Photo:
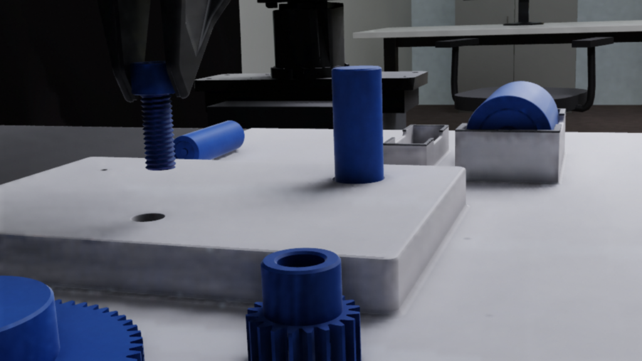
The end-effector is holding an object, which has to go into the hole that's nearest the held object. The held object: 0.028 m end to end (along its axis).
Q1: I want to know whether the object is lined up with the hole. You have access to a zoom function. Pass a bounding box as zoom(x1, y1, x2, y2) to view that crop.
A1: zoom(20, 40, 220, 240)
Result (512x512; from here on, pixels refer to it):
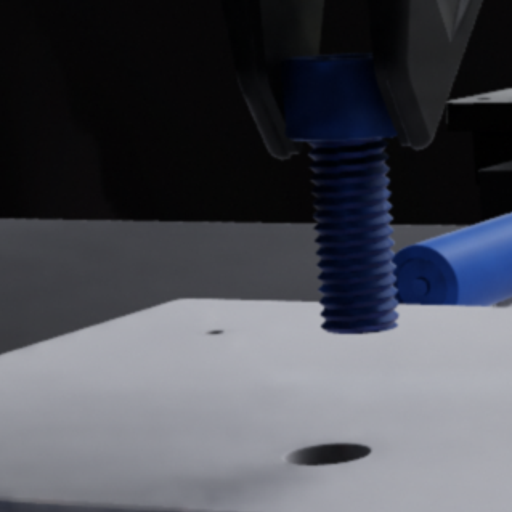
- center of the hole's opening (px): (327, 453)
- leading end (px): (360, 327)
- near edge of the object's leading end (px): (361, 334)
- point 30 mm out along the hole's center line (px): (303, 175)
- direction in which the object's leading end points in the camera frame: [0.03, 0.98, 0.20]
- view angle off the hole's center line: 76°
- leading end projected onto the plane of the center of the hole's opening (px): (371, 456)
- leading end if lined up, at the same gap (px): (316, 326)
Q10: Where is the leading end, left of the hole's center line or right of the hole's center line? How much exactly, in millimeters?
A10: 4.5 mm right
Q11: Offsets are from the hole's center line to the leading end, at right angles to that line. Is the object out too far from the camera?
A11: No
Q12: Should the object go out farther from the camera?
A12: Yes
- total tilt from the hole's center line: 1°
